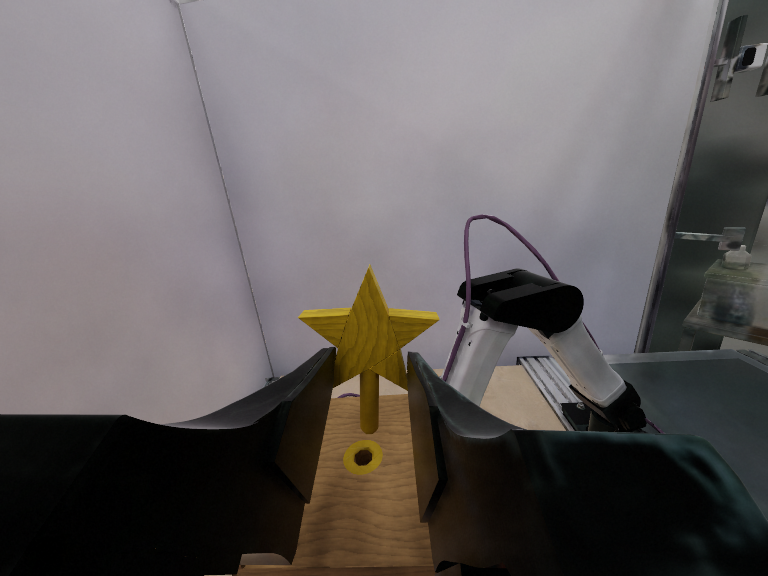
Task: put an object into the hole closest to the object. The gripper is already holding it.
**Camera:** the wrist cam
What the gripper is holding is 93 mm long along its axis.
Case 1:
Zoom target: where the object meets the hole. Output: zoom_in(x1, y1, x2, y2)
zoom_in(300, 340, 460, 500)
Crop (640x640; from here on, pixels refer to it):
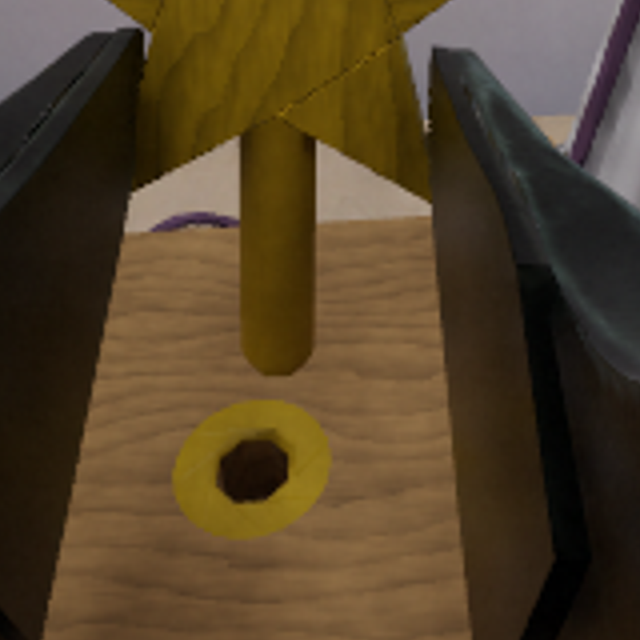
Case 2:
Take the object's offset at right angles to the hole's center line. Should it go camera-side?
No.
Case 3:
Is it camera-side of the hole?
Yes.
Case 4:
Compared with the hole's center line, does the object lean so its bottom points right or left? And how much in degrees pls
7° left
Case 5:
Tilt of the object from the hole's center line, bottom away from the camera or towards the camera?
Towards
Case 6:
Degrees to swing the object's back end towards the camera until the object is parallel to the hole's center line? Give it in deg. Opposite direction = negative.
+2
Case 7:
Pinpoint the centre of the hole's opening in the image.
(252, 464)
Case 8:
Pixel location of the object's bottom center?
(278, 357)
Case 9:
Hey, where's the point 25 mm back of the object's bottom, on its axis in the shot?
(277, 200)
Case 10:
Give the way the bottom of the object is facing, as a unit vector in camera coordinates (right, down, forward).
[-0.01, 0.97, 0.26]
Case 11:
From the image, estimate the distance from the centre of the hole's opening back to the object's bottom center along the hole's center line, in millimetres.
26
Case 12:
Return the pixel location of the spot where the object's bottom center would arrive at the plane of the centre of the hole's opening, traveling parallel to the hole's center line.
(297, 497)
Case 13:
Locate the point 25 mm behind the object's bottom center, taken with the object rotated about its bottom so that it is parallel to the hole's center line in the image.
(257, 209)
